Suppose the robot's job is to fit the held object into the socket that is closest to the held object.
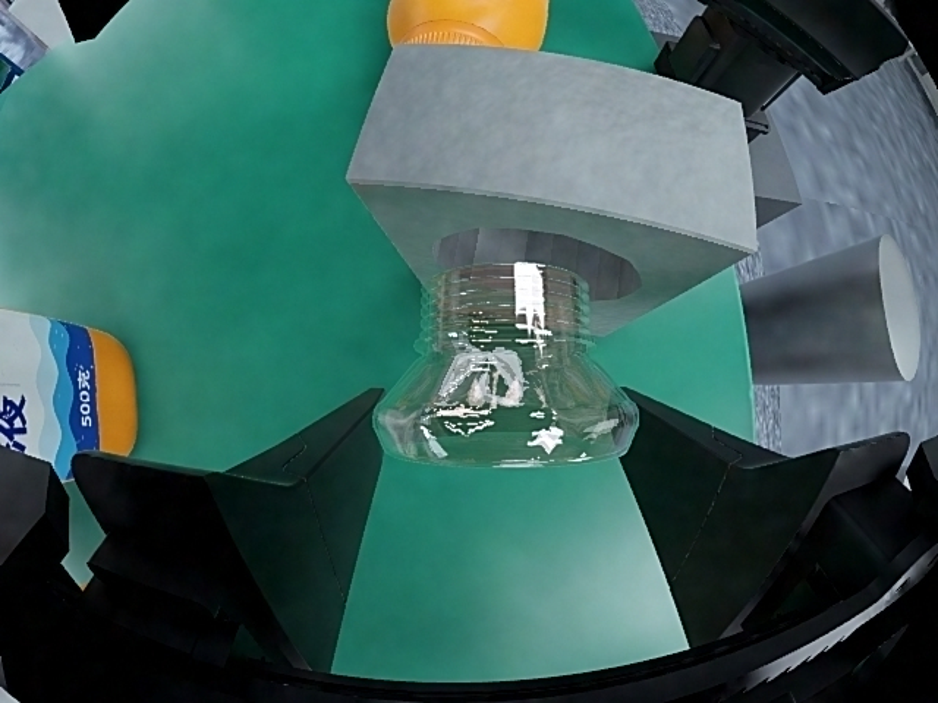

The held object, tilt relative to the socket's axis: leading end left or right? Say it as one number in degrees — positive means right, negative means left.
-10.2
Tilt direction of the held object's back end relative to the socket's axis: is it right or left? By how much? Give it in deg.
right, 10.2 degrees
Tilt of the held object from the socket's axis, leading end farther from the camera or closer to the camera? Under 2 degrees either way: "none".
farther
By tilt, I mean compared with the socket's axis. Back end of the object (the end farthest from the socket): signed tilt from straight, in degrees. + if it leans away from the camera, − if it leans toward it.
-3.0°
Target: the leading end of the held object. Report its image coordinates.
(505, 290)
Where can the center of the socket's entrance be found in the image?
(535, 272)
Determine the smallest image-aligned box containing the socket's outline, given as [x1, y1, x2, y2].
[432, 228, 640, 301]
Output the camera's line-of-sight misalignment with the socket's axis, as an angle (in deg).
72.7 degrees
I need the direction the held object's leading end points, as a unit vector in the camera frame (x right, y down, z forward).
[0.00, -0.99, 0.15]
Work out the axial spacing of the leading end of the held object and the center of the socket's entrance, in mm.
6.0 mm
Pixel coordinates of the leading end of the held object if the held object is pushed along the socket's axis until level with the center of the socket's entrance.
(508, 268)
